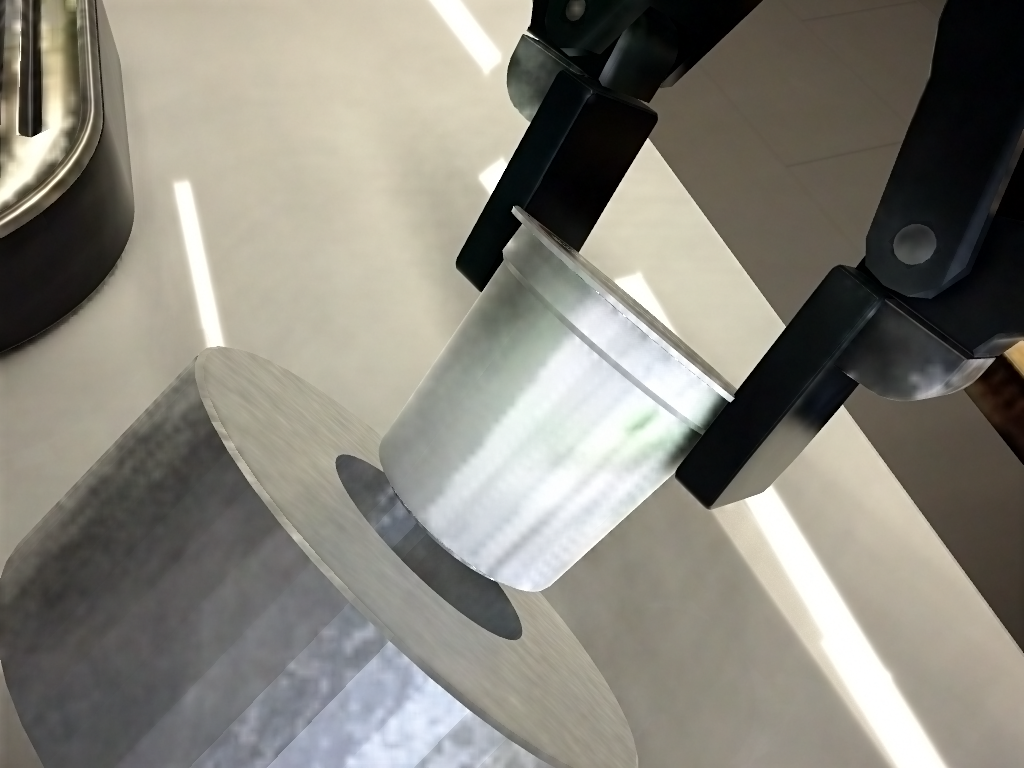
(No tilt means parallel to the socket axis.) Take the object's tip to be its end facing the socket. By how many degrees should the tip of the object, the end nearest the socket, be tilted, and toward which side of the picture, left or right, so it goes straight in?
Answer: 3° to the left
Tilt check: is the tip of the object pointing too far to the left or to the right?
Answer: right
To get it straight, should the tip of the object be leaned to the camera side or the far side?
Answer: Lean it 9° to the camera side.
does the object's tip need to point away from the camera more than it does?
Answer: no
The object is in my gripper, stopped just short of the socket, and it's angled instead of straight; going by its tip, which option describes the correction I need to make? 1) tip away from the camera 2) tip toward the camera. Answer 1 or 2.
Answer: 2
